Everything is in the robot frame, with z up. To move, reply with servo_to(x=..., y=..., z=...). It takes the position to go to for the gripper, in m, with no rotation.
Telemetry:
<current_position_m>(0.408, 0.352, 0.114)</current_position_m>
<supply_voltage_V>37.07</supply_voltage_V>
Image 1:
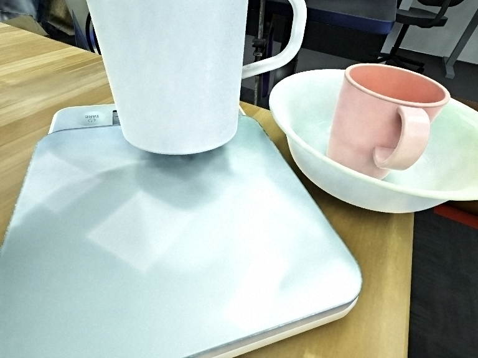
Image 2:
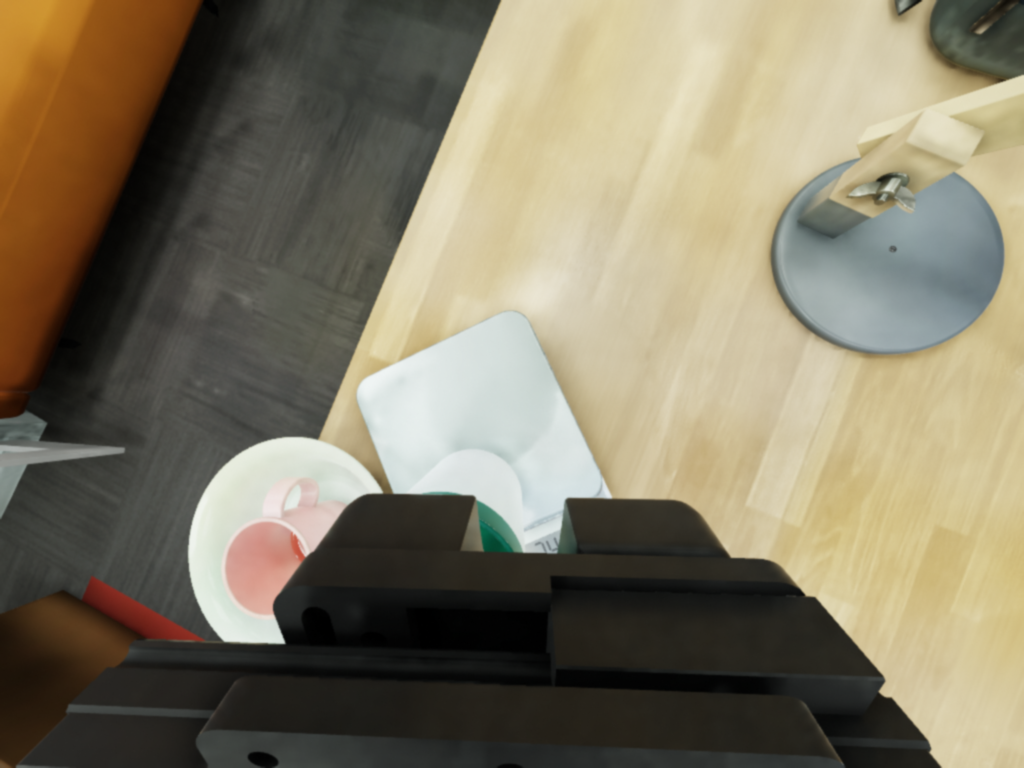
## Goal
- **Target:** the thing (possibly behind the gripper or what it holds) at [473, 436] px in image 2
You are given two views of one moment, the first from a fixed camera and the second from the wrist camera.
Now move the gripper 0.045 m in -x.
servo_to(x=0.363, y=0.352, z=0.114)
